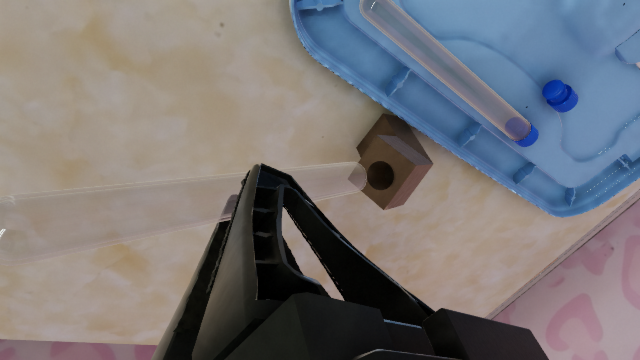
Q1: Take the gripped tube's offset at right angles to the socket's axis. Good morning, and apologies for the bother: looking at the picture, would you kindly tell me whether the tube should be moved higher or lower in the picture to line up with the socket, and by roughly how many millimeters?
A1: Lower, by 0.8 mm

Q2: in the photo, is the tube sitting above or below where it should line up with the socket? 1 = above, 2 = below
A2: 1

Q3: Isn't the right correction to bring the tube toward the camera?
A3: Yes

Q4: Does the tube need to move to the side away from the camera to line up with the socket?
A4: No

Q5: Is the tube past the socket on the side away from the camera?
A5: Yes
